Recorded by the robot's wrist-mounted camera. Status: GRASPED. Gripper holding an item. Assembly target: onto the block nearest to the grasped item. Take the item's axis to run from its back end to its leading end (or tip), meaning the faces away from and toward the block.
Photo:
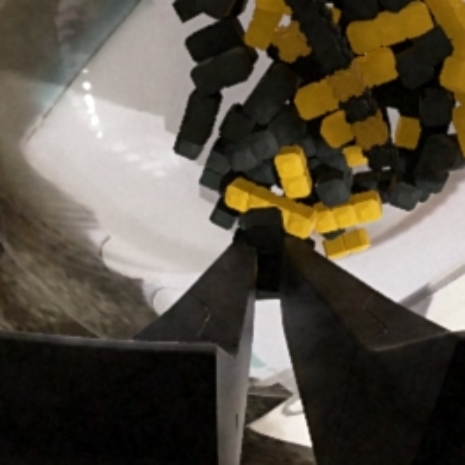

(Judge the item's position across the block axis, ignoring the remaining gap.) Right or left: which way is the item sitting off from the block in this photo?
left
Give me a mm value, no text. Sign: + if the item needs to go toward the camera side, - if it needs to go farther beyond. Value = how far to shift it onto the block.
1
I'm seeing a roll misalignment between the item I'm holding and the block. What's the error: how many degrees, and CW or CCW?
15° CW
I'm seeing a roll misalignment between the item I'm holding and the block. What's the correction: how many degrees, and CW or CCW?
15° CCW
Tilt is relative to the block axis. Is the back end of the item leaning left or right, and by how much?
Right, 15°
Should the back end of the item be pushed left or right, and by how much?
Left, 15°
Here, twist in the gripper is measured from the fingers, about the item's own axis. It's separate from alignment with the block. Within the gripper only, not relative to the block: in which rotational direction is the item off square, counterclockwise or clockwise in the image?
Counterclockwise
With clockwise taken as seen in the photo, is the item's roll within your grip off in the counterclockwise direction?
Yes
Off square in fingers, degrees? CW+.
-5°
